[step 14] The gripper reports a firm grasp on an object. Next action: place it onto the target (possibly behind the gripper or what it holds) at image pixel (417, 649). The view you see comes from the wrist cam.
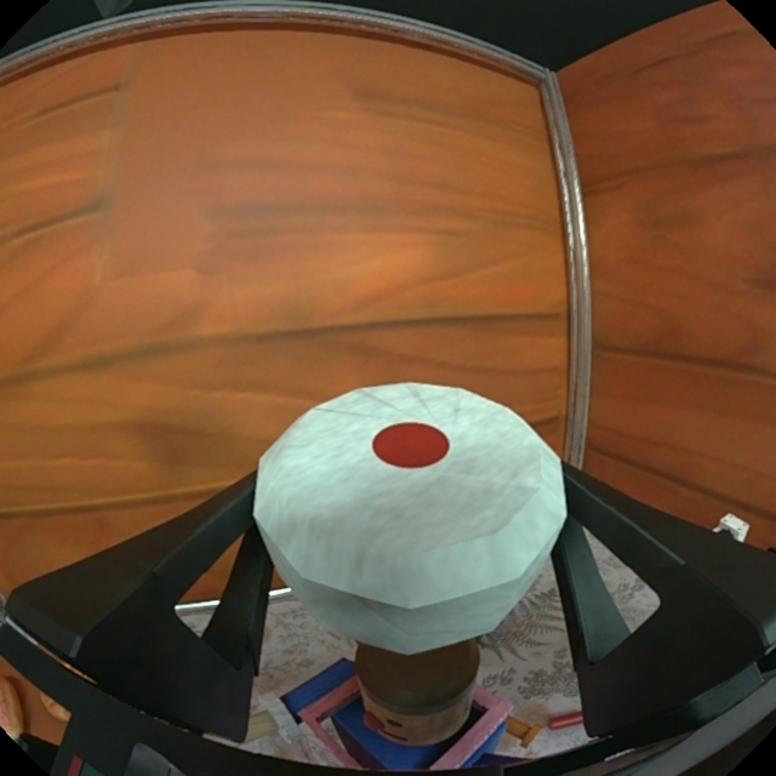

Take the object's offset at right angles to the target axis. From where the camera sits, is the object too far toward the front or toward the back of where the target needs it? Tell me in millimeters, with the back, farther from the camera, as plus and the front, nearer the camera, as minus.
+12 mm
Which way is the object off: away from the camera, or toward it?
away
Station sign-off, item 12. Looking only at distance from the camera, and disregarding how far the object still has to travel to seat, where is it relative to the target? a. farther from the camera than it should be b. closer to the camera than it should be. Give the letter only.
a
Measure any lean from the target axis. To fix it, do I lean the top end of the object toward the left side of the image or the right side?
Left side
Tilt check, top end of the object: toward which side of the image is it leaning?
Right
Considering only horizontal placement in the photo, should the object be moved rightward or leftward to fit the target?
It should be moved rightward.
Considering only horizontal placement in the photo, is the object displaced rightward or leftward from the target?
It's displaced leftward.
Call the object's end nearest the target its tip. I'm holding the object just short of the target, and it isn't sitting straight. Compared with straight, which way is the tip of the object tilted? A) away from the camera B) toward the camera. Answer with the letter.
A
